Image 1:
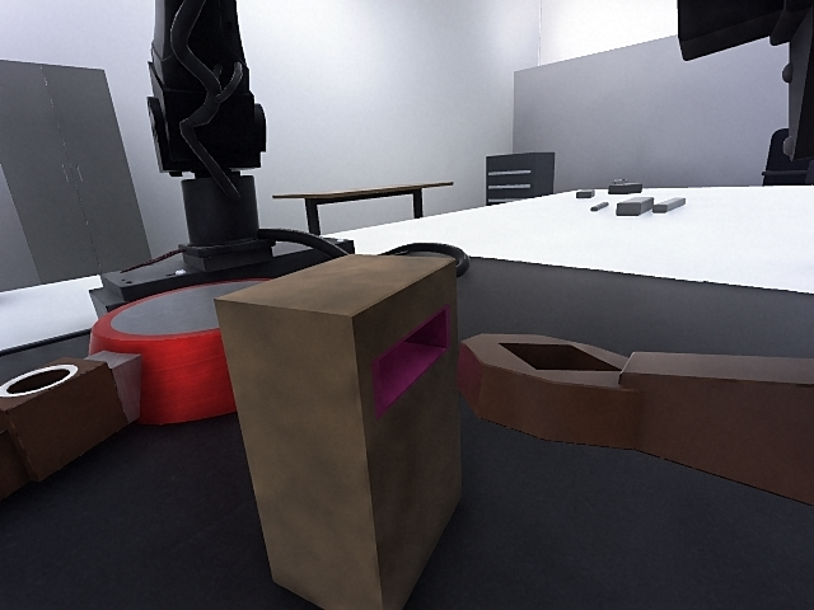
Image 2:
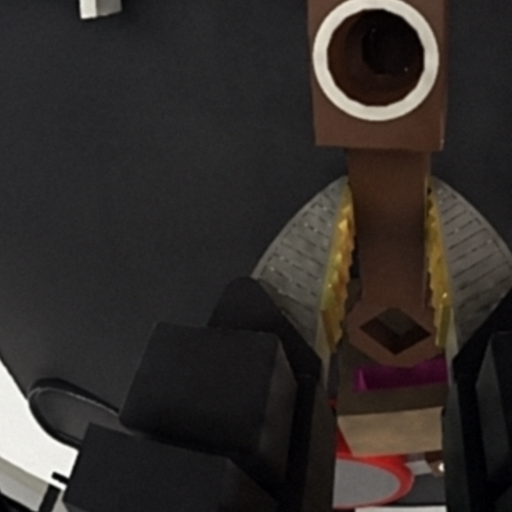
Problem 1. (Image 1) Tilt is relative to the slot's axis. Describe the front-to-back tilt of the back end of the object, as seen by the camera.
Leaning toward the camera
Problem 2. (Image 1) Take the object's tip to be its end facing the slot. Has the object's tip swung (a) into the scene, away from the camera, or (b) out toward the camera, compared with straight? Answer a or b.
a
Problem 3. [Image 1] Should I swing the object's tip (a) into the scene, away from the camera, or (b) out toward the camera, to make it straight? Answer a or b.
b
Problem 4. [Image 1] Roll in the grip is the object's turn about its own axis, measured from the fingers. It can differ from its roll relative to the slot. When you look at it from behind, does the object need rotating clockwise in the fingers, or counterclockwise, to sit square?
counterclockwise
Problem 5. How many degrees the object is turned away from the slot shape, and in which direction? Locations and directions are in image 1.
10.9° clockwise
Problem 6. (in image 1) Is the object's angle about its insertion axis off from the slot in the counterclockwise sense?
No.
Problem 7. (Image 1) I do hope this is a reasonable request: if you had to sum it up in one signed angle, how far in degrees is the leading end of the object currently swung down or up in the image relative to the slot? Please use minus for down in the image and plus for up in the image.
+5.1°
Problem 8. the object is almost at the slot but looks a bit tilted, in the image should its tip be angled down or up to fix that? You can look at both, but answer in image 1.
its tip should be angled down.
